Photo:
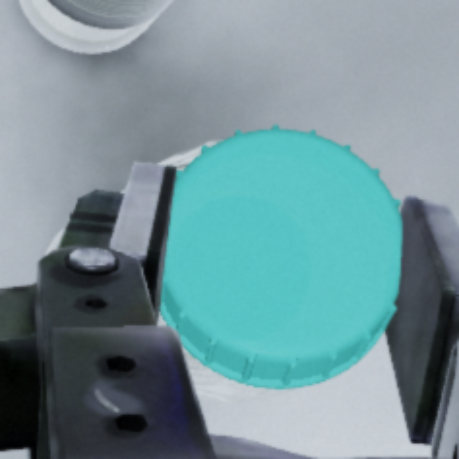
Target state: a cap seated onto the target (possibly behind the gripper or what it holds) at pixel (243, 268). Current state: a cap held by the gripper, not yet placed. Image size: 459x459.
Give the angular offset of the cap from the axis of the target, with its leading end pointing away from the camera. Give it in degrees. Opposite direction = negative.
10
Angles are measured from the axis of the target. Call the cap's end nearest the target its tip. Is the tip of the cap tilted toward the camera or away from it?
away
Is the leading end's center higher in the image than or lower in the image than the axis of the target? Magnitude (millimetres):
0.3 mm higher
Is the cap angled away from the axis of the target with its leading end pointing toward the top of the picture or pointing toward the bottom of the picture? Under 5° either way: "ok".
Down
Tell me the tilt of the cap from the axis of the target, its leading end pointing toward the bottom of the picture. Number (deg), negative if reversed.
20
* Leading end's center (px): [276, 264]
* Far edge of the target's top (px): [365, 257]
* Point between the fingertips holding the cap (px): [279, 244]
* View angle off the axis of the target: 17°
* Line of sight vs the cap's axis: 22°
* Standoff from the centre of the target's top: 19.3 mm
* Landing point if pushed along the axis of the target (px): [241, 267]
